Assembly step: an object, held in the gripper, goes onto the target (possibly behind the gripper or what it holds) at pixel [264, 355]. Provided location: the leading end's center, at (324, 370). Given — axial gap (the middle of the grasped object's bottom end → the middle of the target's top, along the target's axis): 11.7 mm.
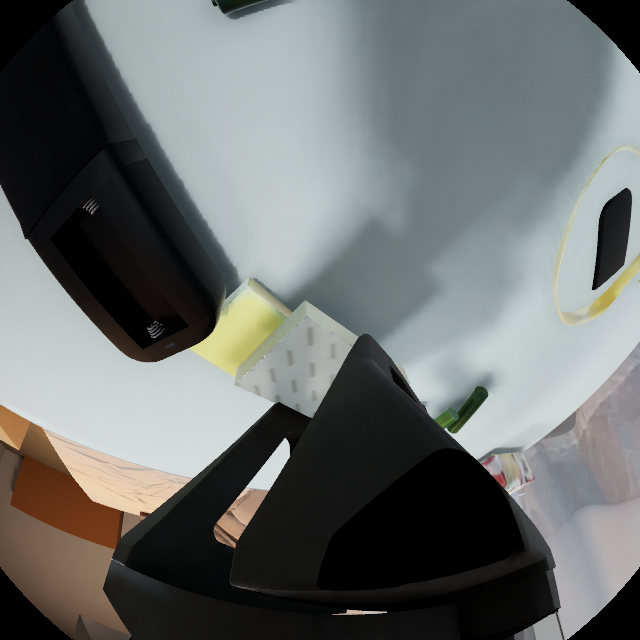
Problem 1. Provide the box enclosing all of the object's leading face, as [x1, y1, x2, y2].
[236, 299, 404, 413]
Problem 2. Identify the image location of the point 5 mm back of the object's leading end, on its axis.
(326, 381)
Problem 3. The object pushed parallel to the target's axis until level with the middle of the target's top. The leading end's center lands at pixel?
(320, 346)
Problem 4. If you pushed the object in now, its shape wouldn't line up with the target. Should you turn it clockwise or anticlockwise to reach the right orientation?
Turn it clockwise.
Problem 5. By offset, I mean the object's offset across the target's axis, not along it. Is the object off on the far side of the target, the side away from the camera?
No
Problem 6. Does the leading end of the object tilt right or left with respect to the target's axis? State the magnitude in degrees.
1° right
